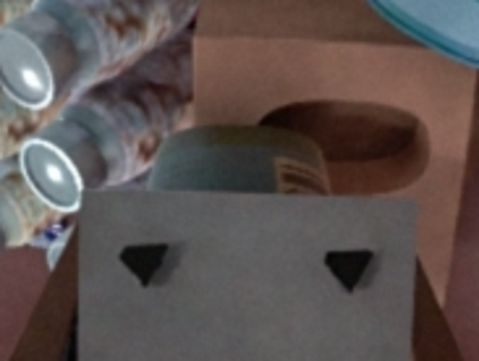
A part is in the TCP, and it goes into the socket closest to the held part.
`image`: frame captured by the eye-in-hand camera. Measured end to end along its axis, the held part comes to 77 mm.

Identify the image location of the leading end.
[239, 168]
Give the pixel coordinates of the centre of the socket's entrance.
[342, 148]
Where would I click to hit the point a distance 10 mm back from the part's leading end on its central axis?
[238, 182]
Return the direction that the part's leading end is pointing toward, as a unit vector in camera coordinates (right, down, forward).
[0.00, -0.44, 0.90]
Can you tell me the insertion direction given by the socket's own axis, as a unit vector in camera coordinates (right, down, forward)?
[0.02, -0.53, 0.85]
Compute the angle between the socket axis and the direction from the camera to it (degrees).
24
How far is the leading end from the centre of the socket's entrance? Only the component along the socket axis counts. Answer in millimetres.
8 mm
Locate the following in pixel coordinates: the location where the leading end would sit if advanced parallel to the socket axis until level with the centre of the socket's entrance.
[239, 154]
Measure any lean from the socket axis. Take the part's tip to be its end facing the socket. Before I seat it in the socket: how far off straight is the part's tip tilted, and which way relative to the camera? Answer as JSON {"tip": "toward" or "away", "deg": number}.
{"tip": "away", "deg": 5}
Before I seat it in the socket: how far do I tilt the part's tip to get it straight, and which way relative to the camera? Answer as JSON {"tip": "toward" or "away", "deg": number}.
{"tip": "toward", "deg": 5}
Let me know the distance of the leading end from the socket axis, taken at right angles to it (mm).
24
